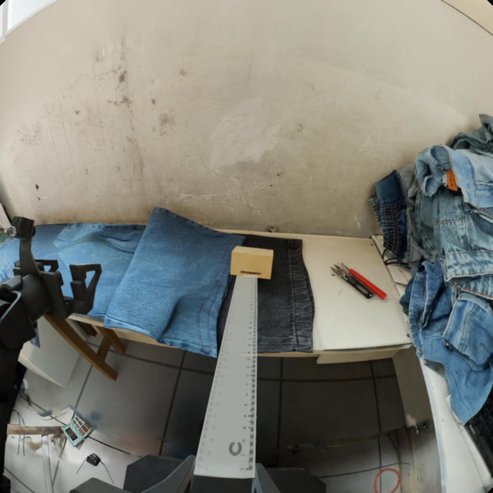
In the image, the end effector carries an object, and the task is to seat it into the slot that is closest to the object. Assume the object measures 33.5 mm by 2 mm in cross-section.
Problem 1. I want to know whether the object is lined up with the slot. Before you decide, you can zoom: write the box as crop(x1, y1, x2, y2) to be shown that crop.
crop(210, 240, 310, 340)
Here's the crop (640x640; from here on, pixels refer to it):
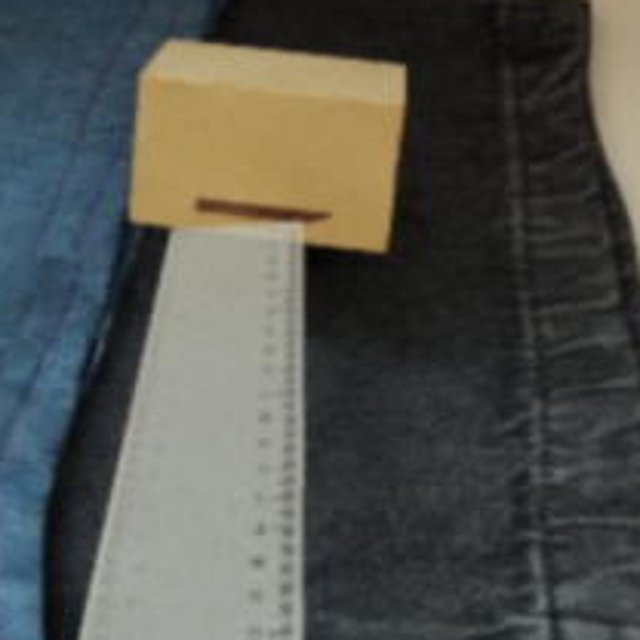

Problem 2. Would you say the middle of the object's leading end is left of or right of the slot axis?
left

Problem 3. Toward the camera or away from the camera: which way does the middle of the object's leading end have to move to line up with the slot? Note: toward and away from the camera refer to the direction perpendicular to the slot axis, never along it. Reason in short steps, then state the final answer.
Leading end at (237, 228), slot at (262, 212)
Gap along the axis ≈ 4.0 mm
Pushed straight in, it lands at (239, 223)
Its miss has a component of 18.7 px away from the camera
Scale that way ≈ 3.69 px/mm
Offset = 18.7 / 3.69 = 5.1 mm
Answer: toward

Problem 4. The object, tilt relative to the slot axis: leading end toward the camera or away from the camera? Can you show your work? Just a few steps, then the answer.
Leading end at (237, 228)
50 mm back along its center line: (228, 308)
If it were straight, that would be at (212, 296)
The difference has a component of 5.9 px away from the camera
At about 4.14 px/mm, that's 5.9 / 4.14 = 1.4 mm
Its tail end leans asin(1.4 / 50) = 2° that way, so its leading end points toward the camera
Answer: toward

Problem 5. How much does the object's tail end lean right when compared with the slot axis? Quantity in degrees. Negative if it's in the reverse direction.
5

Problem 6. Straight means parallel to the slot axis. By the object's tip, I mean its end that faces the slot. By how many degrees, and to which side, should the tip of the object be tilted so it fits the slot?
5° to the right

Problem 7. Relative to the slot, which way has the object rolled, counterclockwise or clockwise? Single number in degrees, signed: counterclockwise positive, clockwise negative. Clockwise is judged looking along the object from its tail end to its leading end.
10

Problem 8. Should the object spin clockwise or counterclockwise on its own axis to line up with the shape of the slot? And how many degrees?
clockwise, 10°
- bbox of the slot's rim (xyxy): [194, 197, 331, 223]
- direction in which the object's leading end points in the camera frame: [0.04, -0.24, 0.97]
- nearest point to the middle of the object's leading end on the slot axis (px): (261, 216)
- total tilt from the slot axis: 5°
